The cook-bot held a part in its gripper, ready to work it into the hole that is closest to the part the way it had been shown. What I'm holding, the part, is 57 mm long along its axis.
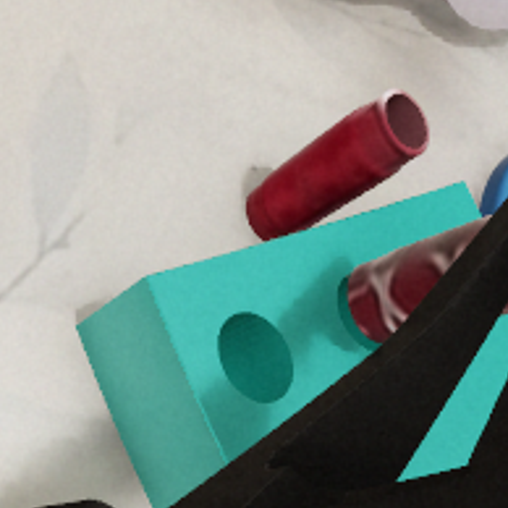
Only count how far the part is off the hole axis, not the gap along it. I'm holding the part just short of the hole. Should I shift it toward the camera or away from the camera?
I should shift it away from the camera.
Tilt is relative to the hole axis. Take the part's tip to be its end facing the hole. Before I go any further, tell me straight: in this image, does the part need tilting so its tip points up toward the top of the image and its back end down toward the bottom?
No
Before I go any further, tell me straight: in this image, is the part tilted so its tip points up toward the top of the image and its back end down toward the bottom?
Yes
